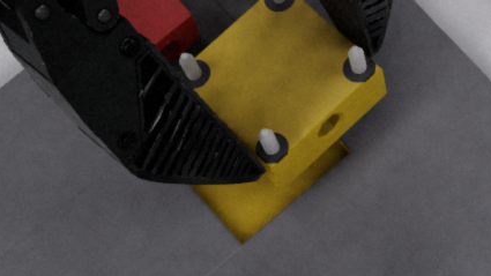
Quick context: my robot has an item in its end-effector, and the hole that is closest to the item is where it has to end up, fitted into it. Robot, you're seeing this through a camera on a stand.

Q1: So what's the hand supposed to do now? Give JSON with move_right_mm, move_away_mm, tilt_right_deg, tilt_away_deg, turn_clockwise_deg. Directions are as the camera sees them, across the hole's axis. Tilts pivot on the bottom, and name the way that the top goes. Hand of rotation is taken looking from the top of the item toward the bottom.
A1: {"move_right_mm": -15.7, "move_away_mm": -9.7, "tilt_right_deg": 4, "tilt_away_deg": -8, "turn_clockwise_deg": 3}
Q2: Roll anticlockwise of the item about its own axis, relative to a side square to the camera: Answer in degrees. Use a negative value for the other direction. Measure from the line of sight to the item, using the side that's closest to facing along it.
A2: +23
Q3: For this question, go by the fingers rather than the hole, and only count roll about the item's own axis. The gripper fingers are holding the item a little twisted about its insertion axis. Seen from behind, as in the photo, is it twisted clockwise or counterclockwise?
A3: Clockwise
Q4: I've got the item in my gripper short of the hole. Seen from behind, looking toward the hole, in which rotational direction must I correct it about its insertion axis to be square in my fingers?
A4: Counter-clockwise
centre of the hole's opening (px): [250, 144]
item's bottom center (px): [287, 99]
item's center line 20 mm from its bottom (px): [275, 69]
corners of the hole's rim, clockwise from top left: [147, 139], [258, 47], [353, 150], [241, 246]
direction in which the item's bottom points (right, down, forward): [0.12, 0.30, 0.95]
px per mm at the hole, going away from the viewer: 2.9
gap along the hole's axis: 0.0054 m
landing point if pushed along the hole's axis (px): [288, 104]
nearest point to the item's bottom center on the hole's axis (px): [248, 139]
